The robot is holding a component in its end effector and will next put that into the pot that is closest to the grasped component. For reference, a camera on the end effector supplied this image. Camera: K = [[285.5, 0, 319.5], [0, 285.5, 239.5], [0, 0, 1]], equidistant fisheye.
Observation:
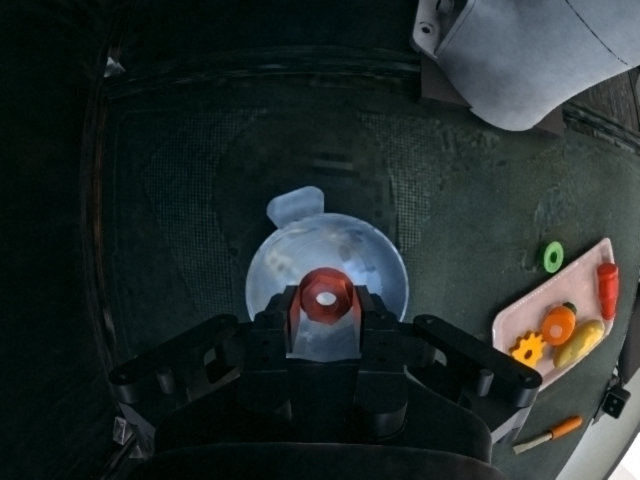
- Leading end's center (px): (326,294)
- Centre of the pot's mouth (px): (327,297)
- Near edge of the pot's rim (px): (323,216)
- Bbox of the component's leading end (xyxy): [297, 267, 354, 320]
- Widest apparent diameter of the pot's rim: 158 px
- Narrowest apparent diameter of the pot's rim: 149 px
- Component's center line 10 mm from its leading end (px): (326,301)
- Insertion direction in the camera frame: [0.01, -0.11, 0.99]
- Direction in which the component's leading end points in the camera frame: [0.03, -0.18, 0.98]
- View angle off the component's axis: 22 deg
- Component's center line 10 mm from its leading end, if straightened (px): (326,300)
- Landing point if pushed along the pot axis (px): (325,281)
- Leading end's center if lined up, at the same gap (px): (328,314)
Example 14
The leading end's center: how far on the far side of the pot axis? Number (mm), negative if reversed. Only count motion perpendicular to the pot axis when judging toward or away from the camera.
-11.9
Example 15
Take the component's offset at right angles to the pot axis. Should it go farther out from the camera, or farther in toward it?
Farther out from the camera, 11.9 mm.
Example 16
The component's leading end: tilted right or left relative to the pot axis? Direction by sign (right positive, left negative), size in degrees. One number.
2
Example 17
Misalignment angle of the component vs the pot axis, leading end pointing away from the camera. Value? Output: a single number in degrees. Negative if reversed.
-4
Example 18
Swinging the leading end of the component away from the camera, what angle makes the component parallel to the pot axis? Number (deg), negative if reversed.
4
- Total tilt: 4 deg
